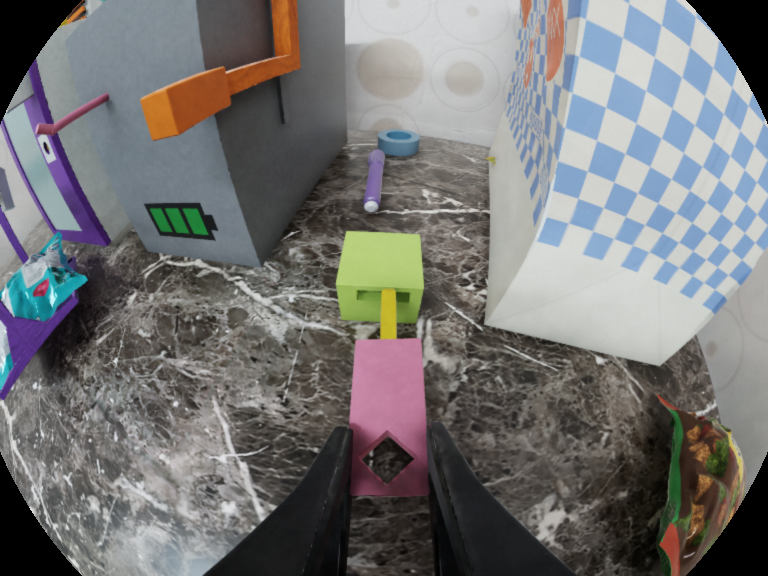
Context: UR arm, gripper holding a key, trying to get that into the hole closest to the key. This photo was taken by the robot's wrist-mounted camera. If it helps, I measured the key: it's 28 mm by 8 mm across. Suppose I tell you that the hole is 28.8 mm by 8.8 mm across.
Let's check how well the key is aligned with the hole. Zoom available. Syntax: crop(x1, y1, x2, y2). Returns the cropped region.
crop(220, 200, 520, 500)
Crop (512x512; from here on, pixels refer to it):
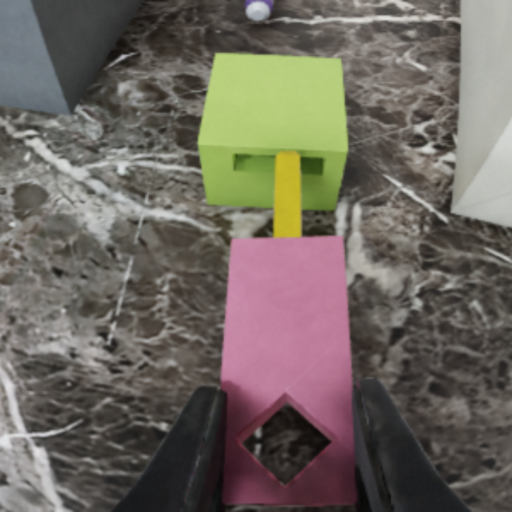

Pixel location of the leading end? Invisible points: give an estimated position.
(288,155)

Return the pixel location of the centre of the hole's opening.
(278,164)

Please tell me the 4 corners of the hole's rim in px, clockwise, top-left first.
(232,153), (325,157), (323,175), (233,171)

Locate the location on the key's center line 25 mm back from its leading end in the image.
(287,225)

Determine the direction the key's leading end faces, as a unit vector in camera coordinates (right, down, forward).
[0.01, -0.73, 0.69]

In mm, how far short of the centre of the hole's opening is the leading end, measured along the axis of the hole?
3 mm

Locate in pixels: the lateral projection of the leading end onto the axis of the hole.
(278,173)

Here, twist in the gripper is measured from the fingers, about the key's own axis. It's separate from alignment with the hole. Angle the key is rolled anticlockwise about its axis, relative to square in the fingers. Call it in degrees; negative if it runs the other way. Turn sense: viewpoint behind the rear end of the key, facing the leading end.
2.3

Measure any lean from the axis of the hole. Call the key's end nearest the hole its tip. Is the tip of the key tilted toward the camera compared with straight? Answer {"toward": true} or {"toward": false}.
{"toward": false}

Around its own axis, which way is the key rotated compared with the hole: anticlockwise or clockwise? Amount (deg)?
5.5° anticlockwise

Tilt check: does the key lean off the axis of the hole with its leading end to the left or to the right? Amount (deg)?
1.3° left

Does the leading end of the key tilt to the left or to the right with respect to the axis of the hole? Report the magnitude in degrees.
1.3° left

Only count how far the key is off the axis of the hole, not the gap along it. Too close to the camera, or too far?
Too close.
